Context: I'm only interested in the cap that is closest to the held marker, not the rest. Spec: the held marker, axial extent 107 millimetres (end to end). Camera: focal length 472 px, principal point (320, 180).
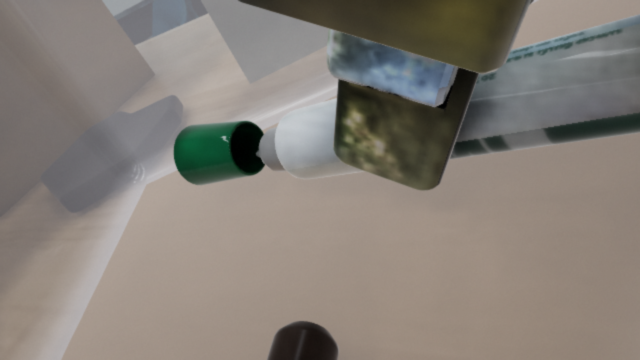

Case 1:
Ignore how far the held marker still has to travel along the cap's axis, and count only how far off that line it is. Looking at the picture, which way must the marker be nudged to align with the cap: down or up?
Up

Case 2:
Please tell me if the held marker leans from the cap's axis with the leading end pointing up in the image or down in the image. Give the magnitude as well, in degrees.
down, 3°

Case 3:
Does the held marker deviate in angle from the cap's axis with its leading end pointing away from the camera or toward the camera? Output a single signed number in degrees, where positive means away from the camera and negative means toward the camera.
3

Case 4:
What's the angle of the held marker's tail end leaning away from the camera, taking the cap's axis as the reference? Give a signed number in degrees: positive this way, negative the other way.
-3

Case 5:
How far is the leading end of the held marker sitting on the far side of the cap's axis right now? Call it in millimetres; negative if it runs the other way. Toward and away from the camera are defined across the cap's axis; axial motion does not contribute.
1.3

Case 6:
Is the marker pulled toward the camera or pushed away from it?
pushed
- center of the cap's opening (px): (249, 148)
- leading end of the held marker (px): (257, 154)
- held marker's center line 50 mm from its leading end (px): (420, 120)
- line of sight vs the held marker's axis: 43°
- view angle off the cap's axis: 45°
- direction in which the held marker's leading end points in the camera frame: [-0.75, 0.10, 0.65]
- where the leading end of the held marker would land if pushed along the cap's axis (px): (253, 154)
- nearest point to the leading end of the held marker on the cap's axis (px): (253, 147)
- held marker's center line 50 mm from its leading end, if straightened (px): (427, 133)
